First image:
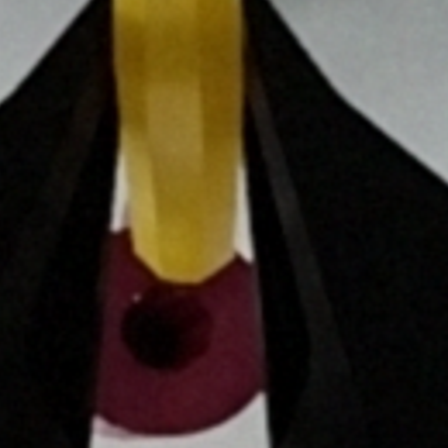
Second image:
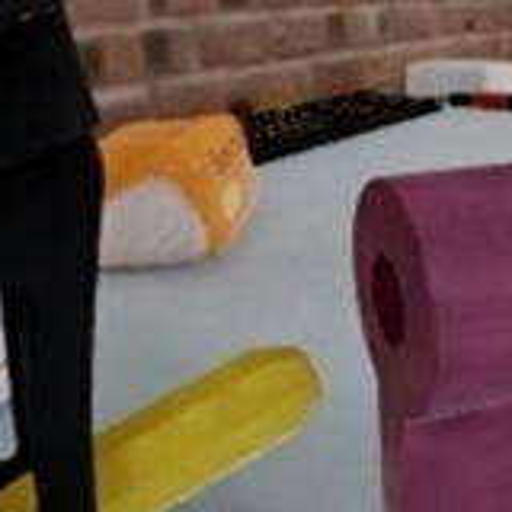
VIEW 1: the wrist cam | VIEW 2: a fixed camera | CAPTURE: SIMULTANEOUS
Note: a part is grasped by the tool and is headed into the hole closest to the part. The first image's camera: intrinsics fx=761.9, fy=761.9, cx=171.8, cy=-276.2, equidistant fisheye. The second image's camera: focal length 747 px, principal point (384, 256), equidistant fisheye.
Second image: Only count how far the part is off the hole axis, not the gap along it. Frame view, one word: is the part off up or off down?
down
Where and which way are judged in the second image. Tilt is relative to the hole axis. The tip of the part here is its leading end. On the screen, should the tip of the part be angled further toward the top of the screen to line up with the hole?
No
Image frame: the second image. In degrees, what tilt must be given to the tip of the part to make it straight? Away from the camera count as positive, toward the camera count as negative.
-8°
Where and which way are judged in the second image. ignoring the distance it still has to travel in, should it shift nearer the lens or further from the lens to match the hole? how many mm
nearer the lens, 4.7 mm
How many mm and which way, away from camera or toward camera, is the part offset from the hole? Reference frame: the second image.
4.7 mm away from the camera.
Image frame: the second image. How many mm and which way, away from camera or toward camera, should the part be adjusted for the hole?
4.7 mm toward the camera.
